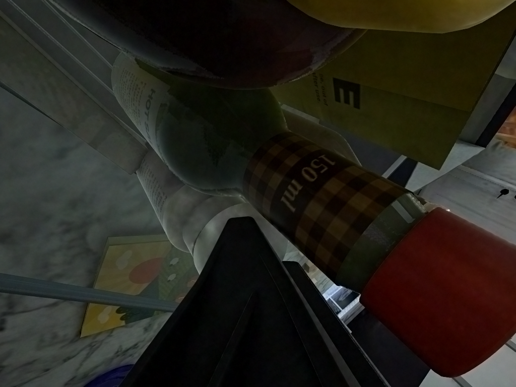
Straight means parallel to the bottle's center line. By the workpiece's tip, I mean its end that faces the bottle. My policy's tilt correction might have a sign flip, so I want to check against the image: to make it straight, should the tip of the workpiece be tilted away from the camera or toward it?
The tip should be tilted toward the camera.
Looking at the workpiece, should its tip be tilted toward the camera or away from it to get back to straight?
toward
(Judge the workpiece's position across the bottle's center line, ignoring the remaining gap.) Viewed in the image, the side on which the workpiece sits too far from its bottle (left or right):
Right
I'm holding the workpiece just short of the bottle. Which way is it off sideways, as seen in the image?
Right.
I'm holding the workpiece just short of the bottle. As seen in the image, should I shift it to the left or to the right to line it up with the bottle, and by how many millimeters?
To the left, 2.0 mm
